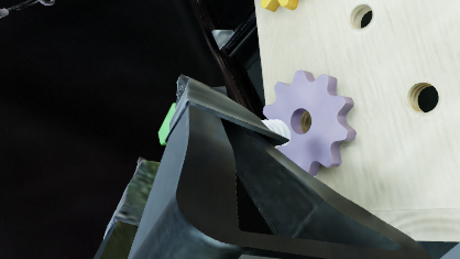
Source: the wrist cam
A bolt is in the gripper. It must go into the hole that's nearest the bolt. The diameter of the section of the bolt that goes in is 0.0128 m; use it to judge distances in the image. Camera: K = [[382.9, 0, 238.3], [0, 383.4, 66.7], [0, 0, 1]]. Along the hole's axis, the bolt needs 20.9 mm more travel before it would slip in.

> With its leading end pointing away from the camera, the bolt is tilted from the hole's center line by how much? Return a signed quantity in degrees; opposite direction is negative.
3.5

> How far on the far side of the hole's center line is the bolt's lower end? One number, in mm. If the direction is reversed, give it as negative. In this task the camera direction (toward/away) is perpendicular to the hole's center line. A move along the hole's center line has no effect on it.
-6.0

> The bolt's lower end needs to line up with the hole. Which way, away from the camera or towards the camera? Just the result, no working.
Away

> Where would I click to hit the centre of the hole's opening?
[300, 121]

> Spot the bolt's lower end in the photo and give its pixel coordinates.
[282, 133]

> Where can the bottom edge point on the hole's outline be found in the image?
[299, 134]

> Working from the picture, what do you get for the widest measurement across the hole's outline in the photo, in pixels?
26 px

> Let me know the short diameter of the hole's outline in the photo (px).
21 px

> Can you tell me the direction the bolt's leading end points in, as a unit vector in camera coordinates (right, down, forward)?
[0.68, 0.08, 0.73]

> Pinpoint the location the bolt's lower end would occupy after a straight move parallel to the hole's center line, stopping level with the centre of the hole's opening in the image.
[309, 135]
